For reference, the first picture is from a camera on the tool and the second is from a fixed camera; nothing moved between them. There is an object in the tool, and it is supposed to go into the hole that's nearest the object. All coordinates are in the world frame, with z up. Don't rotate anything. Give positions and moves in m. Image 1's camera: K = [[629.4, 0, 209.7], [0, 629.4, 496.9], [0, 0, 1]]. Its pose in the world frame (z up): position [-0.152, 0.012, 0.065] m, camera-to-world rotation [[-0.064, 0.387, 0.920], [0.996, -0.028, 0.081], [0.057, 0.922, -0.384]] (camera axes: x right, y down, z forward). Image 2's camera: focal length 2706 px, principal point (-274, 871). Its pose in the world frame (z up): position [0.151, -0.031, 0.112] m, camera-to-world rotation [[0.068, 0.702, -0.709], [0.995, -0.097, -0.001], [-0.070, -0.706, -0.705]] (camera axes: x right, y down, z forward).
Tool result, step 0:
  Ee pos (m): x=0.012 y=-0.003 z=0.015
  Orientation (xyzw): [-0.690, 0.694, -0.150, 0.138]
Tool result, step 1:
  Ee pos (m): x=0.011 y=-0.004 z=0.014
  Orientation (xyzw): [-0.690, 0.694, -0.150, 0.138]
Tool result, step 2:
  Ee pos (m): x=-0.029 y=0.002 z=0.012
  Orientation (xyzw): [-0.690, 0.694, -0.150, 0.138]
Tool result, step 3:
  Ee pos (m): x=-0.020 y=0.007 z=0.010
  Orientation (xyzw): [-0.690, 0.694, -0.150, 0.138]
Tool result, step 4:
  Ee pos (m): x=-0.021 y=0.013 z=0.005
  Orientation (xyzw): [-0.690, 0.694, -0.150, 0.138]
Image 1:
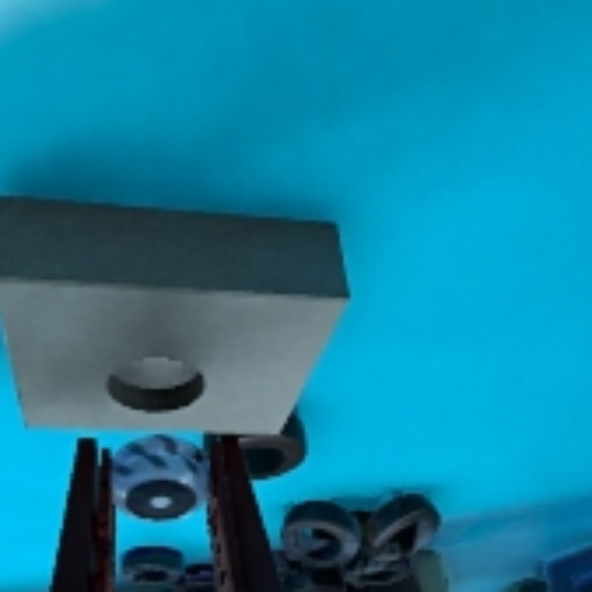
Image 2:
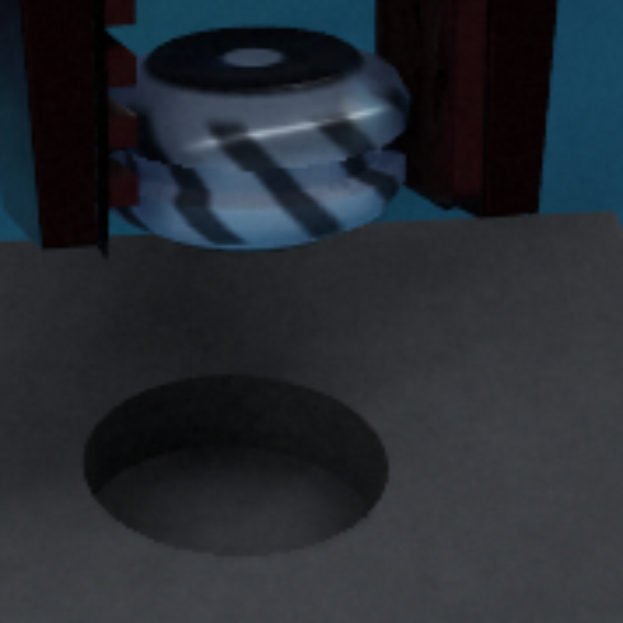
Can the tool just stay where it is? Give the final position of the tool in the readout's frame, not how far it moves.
x=-0.021 y=0.013 z=0.005
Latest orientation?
[-0.690, 0.694, -0.150, 0.138]
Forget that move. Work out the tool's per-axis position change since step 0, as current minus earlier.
x=-0.033 y=0.016 z=-0.010
